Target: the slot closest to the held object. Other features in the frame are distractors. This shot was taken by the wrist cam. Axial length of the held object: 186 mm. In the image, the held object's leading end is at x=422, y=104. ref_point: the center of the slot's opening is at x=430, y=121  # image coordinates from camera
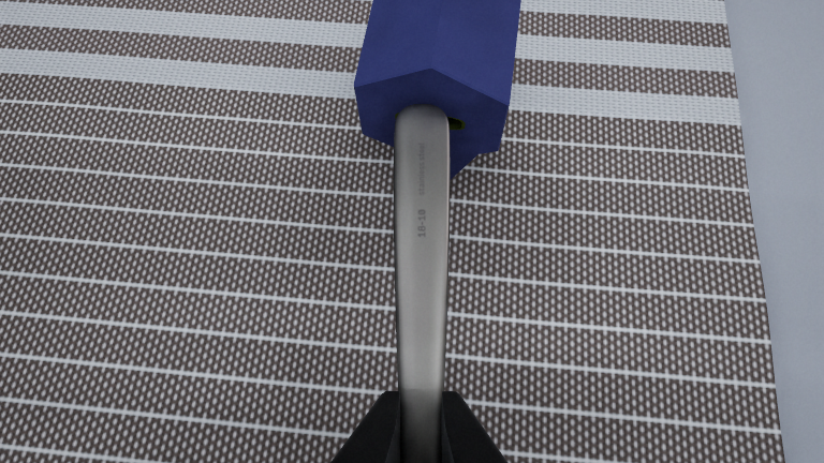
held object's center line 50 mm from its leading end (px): x=421, y=297
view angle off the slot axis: 57°
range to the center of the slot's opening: 15.6 cm
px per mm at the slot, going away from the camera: 2.1
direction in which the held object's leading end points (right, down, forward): [0.01, -0.90, 0.43]
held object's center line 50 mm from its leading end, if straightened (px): x=387, y=298
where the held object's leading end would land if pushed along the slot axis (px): x=422, y=104

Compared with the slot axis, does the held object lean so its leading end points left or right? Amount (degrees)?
left, 8°

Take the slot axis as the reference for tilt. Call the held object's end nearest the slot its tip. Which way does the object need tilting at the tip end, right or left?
Right

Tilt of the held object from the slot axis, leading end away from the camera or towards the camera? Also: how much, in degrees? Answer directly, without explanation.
away, 4°

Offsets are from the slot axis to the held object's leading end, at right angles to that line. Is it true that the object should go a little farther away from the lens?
Yes

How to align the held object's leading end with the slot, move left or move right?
right
